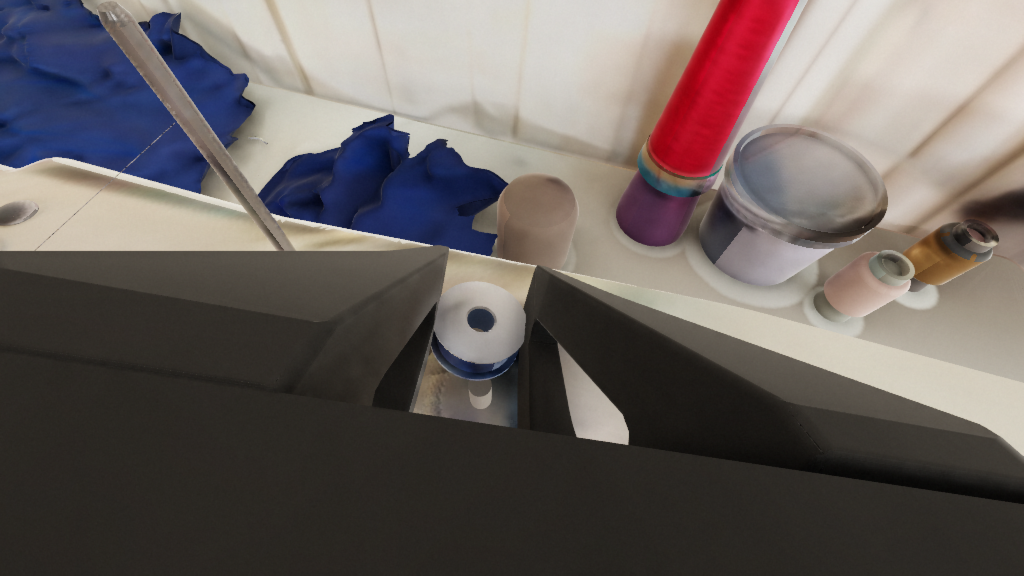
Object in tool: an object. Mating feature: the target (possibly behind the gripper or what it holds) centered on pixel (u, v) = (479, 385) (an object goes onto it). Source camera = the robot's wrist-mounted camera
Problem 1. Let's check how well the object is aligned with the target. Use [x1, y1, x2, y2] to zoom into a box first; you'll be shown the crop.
[390, 270, 540, 420]
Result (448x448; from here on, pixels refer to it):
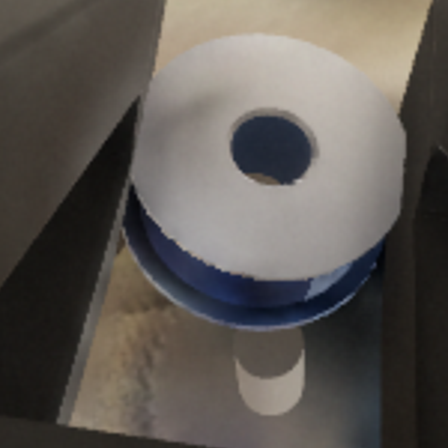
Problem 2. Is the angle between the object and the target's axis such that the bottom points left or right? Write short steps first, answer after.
Bottom at [254, 206]
10 mm back along its center line: [275, 138]
If it were straight, that would be at [250, 153]
The difference has a component of 26.2 px right
At about 13.88 px/mm, that's 26.2 / 13.88 = 1.9 mm
Its tail end leans asin(1.9 / 10) = 11° that way, so its bottom points left
=> Left
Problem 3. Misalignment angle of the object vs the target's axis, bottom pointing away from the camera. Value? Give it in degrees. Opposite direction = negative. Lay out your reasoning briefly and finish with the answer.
Bottom at [254, 206]
10 mm back along its center line: [275, 138]
If it were straight, that would be at [250, 153]
The difference has a component of 14.7 px away from the camera
At about 12.58 px/mm, that's 14.7 / 12.58 = 1.2 mm
Its tail end leans asin(1.2 / 10) = 7° that way, so its bottom points towards the camera
=> -7
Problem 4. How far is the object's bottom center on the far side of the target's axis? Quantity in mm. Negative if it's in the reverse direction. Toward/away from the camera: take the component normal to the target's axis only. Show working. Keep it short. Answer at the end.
Bottom at [254, 206], target at [268, 343]
Gap along the axis ≈ 5.7 mm
Pushed straight on, it lands at [256, 232]
Its miss has a component of 111.5 px away from the camera
Scale that way ≈ 11.89 px/mm
Offset = 111.5 / 11.89 = 9.4 mm
=> +9.4
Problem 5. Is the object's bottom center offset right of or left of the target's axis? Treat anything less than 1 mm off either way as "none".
none
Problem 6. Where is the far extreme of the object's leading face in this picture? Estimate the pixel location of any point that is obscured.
[243, 95]
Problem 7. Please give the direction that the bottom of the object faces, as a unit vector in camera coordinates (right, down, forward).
[-0.22, 0.59, 0.78]
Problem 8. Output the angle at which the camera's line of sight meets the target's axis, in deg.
16 deg
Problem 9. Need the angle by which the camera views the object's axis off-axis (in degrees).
31 deg
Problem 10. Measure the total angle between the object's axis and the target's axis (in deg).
13 deg
